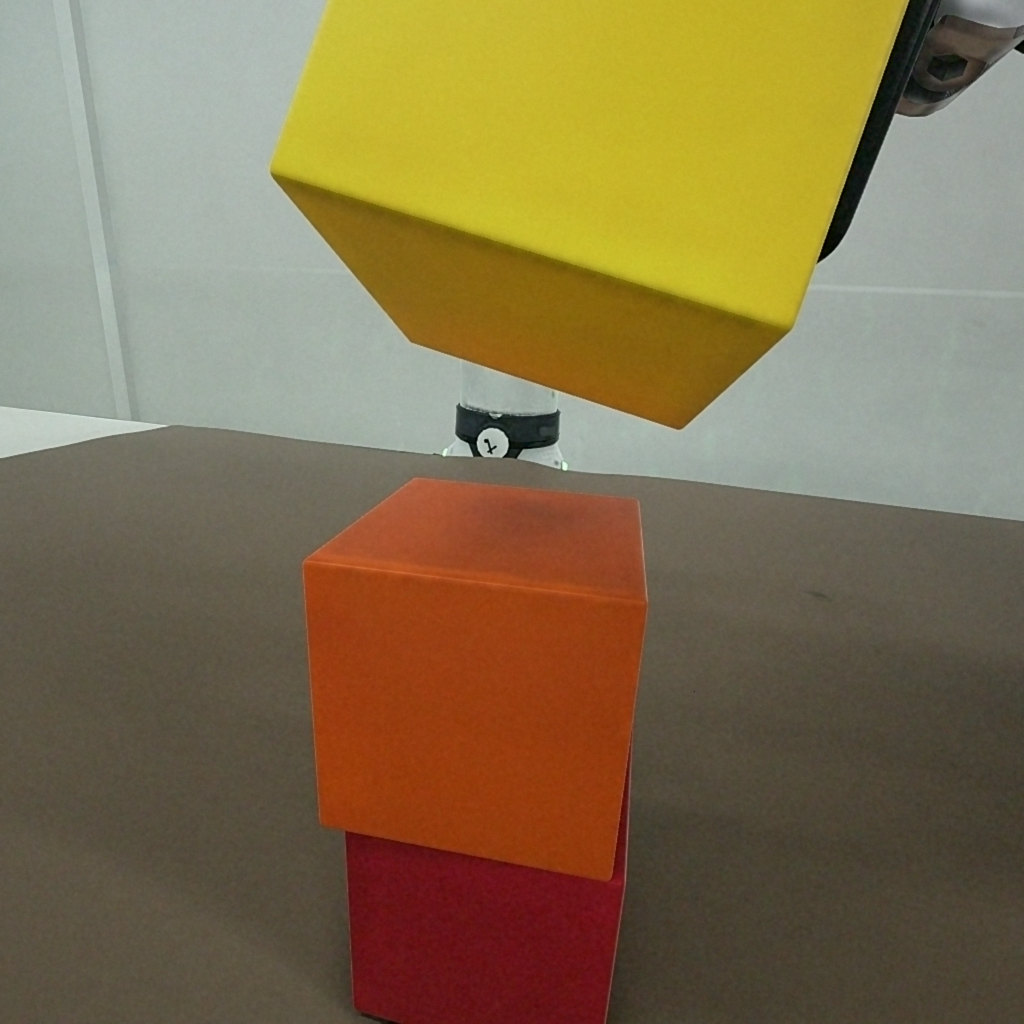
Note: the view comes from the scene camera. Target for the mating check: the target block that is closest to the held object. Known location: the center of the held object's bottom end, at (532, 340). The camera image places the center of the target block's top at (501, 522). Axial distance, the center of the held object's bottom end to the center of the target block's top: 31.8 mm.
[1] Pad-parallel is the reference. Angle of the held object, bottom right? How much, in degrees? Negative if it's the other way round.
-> +1
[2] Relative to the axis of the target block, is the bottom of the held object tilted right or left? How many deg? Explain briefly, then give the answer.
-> Bottom at (532, 340)
30 mm back along its center line: (611, 116)
If it were straight, that would be at (549, 58)
The difference has a component of 71.1 px right
At about 8.43 px/mm, that's 71.1 / 8.43 = 8.4 mm
Its top leans asin(8.4 / 30) = 16° that way, so its bottom points left
So: left, 16°
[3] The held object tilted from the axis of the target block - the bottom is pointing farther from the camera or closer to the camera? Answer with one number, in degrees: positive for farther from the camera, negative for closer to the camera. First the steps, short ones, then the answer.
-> If it were straight, the held object would be seen about 88° from end-on
It's seen about 106° from end-on
Its top leans 106 - 88 = 18° farther from the camera, so its bottom points closer to the camera
So: -18
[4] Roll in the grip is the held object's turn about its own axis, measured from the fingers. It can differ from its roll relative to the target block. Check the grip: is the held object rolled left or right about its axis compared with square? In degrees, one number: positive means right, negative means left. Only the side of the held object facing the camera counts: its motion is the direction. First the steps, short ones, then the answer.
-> Across its bottom, its midline runs from (357, 284) to (719, 399)
Square in the fingers, that would run from (351, 276) to (714, 403)
So it's rolled about 6° left
So: -6
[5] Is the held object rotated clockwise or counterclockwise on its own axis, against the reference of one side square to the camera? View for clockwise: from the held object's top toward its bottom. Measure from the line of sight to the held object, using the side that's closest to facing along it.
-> clockwise
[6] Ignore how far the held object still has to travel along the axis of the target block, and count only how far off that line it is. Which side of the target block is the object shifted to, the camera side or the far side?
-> The camera side, 20.3 mm.
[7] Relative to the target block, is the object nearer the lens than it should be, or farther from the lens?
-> Nearer
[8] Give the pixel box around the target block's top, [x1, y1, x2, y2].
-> [296, 475, 651, 603]
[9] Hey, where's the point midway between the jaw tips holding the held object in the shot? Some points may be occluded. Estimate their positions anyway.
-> (570, 222)
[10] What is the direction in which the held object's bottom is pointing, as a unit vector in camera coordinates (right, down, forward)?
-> [-0.33, 0.94, 0.00]
